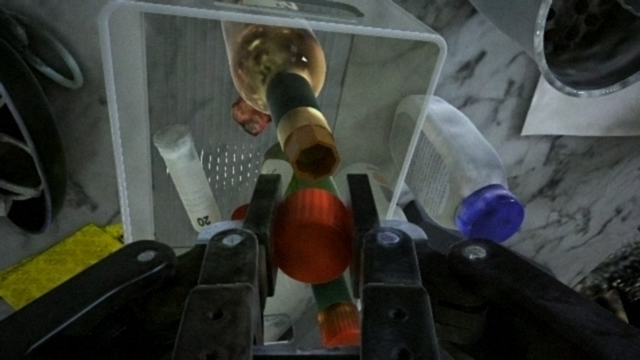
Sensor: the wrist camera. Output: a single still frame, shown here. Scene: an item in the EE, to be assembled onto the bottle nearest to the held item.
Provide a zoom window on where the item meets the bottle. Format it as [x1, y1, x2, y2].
[190, 90, 410, 310]
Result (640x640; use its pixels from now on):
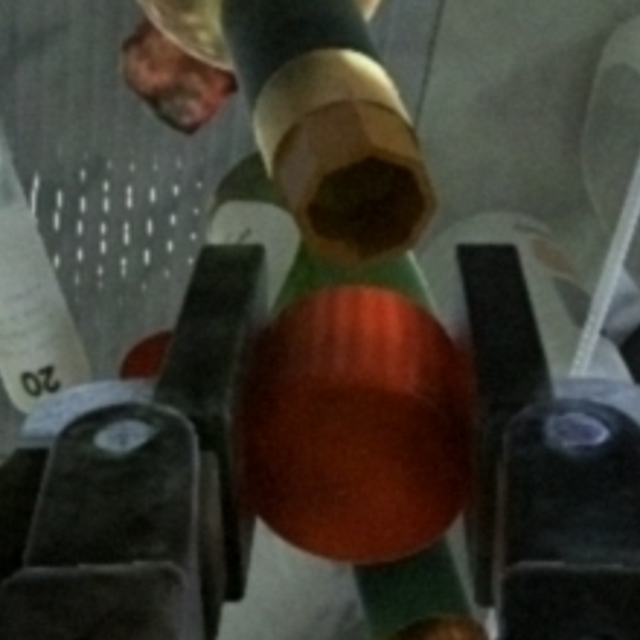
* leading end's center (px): (357, 375)
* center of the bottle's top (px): (365, 210)
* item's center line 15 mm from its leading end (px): (358, 454)
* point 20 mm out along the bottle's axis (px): (403, 307)
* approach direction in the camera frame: [-0.22, -0.59, 0.78]
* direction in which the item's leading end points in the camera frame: [-0.02, -0.45, 0.89]
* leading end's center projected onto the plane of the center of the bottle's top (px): (311, 232)
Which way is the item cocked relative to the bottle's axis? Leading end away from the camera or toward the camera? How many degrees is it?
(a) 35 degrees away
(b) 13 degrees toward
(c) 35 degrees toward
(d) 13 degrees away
d
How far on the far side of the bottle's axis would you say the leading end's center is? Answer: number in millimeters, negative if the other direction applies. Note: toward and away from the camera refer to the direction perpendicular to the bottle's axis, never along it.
0.5
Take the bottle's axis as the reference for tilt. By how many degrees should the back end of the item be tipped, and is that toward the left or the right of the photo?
8°, toward the right.
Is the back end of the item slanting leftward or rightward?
It slants leftward.
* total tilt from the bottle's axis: 16 degrees
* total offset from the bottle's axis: 7.5 mm
